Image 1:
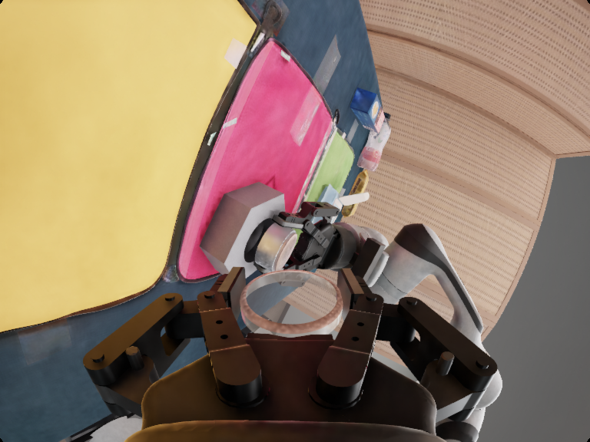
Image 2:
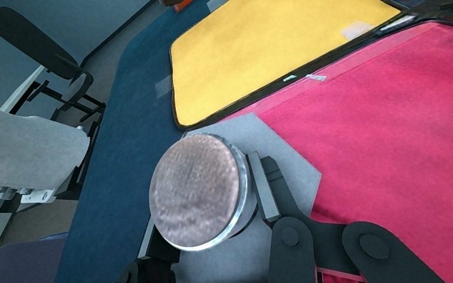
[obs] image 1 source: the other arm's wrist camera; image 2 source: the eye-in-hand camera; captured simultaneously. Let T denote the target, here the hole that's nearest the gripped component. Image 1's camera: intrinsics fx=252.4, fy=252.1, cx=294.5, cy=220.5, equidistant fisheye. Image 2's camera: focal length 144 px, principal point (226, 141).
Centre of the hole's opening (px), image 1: (260, 240)
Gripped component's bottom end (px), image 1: (267, 242)
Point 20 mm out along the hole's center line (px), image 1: (272, 248)
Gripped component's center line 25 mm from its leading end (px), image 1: (284, 251)
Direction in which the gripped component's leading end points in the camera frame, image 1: [-0.87, -0.43, 0.24]
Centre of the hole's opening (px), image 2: (218, 187)
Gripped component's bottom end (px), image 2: (214, 186)
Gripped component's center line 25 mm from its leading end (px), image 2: (191, 183)
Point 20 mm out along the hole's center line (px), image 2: (202, 183)
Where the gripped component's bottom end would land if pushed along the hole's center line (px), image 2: (221, 188)
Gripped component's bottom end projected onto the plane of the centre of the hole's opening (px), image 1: (261, 239)
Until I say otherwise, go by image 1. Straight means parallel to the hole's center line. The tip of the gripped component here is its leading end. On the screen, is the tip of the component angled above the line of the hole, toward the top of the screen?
No
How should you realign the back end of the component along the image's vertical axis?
Tilt it down
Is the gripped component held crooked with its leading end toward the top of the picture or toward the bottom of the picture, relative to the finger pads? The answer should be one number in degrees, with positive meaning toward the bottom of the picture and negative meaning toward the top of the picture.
+1
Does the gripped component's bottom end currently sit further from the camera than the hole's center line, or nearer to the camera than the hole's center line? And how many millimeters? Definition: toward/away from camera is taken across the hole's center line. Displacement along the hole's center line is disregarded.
Further, 0.7 mm
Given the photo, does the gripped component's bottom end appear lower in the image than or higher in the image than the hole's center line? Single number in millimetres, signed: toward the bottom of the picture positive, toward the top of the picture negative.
-2.6
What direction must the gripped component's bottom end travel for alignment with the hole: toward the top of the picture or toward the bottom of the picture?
Down
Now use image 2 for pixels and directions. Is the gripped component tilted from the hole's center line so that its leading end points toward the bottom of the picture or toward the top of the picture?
Up
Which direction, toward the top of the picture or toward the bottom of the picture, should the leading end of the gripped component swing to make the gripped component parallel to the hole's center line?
Down
